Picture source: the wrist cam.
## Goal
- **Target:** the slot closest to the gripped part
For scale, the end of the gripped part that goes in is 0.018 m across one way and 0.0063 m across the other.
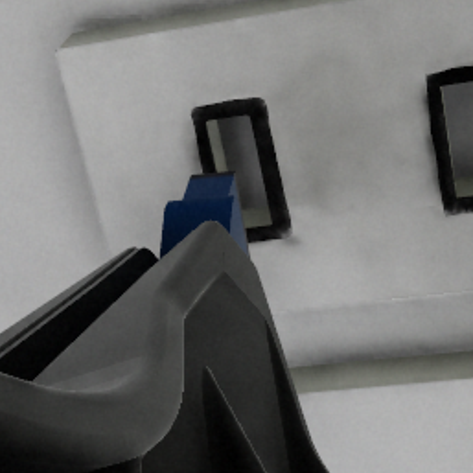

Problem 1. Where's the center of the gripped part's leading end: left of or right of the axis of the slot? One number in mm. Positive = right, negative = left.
0

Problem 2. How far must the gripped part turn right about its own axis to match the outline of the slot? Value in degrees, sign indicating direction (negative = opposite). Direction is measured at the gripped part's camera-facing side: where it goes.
-3

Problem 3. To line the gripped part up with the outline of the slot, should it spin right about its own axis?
no

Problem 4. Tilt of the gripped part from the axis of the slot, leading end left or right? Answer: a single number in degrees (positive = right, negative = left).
-2

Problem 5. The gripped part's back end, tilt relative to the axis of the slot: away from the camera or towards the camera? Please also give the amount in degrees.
away, 3°

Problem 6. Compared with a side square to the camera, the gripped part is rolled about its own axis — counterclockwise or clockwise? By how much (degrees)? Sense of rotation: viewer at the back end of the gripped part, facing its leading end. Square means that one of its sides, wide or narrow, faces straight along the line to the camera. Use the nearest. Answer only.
counterclockwise, 23°
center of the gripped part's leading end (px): [223, 229]
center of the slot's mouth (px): [239, 174]
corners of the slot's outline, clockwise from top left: [204, 121], [250, 114], [273, 227], [228, 232]
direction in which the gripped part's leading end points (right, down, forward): [0.16, -0.47, 0.87]
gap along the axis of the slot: 20 mm
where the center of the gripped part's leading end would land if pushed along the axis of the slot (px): [242, 174]
